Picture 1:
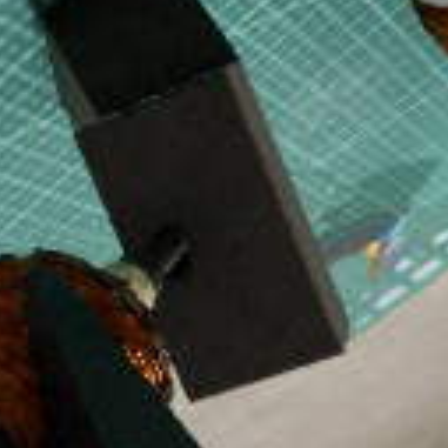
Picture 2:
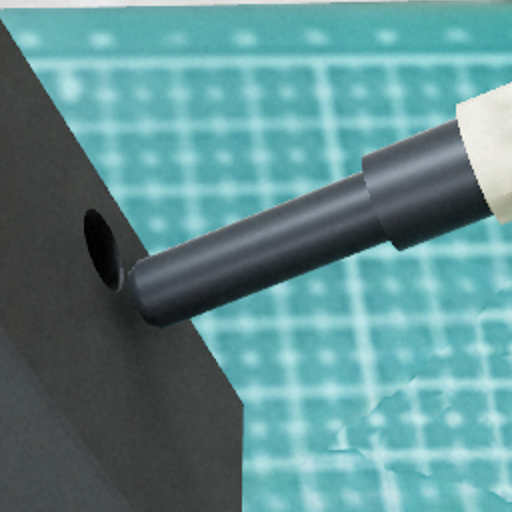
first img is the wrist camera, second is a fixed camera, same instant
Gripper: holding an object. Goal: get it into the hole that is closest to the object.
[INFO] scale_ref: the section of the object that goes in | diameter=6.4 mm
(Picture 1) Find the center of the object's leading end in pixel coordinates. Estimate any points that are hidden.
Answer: (172, 238)
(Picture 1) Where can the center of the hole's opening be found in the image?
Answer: (171, 261)
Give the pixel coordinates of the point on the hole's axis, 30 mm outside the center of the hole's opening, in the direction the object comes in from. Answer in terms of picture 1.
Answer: (133, 307)
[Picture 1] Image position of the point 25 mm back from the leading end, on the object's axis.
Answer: (134, 279)
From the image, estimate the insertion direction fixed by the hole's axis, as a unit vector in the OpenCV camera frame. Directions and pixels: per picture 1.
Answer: [0.24, -0.18, 0.95]
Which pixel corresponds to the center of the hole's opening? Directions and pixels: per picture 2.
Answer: (103, 250)
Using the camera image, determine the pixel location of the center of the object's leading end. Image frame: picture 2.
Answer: (142, 298)
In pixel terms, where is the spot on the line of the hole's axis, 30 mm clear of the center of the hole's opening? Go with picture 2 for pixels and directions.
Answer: (424, 142)
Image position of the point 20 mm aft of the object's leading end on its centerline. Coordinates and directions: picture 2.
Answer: (349, 216)
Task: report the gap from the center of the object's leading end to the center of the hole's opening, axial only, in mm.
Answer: 2
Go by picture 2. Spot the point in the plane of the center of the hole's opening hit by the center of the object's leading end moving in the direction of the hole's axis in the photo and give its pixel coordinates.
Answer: (124, 304)
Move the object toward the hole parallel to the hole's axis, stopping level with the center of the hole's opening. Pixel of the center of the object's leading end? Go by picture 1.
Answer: (174, 236)
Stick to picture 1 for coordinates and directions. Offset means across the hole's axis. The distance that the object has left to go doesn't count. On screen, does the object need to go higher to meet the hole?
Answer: No
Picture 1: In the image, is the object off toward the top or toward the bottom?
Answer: Top
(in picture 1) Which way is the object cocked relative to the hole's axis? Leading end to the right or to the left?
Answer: Right
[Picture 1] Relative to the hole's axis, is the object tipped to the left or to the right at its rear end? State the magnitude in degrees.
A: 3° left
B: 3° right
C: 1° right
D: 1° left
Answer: A
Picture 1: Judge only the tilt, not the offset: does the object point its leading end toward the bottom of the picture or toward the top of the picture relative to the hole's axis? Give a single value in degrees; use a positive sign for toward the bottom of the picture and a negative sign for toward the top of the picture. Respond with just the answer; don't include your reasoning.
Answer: -3
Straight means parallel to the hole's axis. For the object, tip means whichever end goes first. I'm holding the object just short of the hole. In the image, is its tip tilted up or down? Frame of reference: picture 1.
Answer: Up
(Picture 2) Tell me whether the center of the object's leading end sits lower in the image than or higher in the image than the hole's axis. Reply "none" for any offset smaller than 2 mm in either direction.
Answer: Lower
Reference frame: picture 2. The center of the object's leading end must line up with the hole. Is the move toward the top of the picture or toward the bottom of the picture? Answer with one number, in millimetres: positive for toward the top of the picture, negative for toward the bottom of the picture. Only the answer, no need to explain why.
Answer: 5
